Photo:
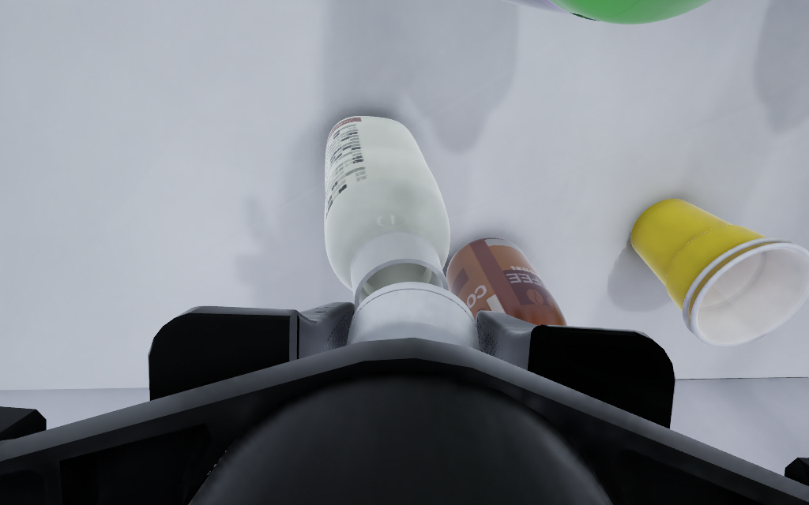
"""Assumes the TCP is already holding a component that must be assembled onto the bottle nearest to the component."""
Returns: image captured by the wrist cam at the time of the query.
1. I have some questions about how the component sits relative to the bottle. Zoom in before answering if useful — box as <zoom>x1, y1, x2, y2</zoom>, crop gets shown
<zoom>290, 190, 520, 420</zoom>
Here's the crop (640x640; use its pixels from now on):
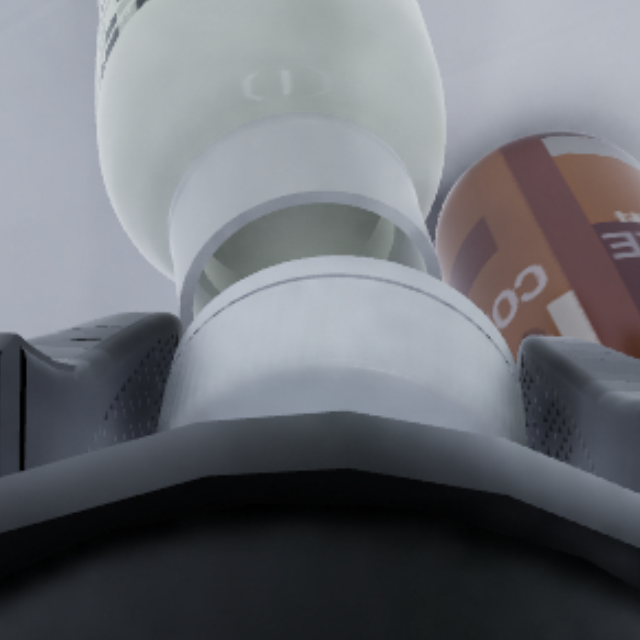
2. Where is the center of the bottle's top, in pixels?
[312, 303]
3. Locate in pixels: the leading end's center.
[343, 407]
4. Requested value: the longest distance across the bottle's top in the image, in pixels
266 px
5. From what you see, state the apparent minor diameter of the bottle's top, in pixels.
211 px
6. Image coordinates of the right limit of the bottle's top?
[442, 272]
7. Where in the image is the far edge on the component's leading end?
[371, 540]
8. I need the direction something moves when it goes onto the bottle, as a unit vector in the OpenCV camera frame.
[-0.14, -0.52, 0.84]
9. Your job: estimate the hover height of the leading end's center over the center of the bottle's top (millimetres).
23 mm
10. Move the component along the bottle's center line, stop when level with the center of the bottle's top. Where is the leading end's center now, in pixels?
[314, 285]
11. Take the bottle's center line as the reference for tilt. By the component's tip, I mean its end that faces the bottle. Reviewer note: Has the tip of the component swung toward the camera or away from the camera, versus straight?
The tip has swung 6° away from the camera.
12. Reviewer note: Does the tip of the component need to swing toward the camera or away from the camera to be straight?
The tip needs to swing 6° toward the camera.
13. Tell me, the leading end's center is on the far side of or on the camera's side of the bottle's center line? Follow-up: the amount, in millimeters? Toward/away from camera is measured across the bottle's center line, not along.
camera's side, 3 mm
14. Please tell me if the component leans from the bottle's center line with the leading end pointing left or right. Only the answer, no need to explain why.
right
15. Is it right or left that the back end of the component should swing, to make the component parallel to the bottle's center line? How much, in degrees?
right, 11°
